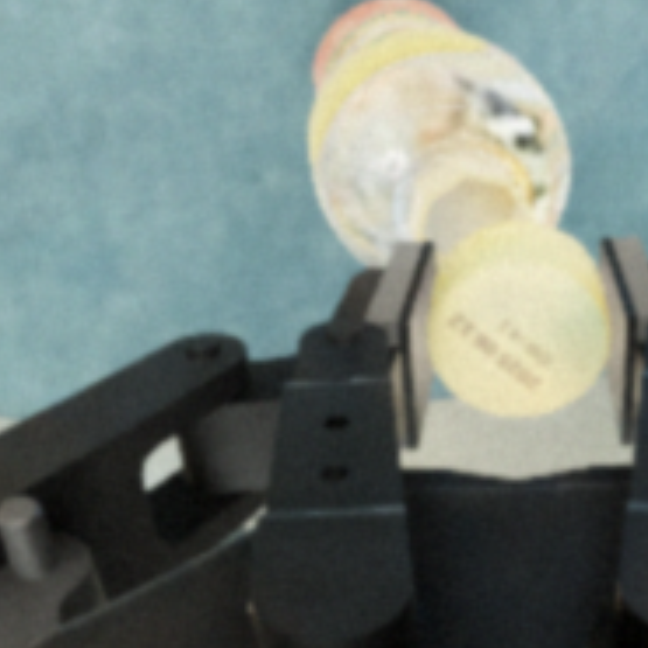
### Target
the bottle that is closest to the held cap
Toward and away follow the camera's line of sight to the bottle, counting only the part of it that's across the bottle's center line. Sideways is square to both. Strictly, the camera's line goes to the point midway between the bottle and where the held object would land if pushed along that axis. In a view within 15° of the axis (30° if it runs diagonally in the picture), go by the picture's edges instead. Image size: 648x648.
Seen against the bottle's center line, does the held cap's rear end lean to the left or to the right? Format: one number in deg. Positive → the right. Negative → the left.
-12

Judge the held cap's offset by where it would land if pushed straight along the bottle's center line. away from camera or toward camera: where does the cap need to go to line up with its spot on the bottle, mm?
toward camera, 6 mm

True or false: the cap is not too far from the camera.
False

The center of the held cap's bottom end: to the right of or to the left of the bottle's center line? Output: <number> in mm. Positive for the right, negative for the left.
1
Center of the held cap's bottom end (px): (518, 300)
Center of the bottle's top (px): (475, 230)
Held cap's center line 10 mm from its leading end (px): (518, 325)
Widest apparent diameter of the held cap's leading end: 172 px
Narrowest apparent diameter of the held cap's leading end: 153 px
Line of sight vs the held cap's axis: 25 deg
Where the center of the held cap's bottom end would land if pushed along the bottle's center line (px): (492, 252)
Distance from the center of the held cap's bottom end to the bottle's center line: 6 mm
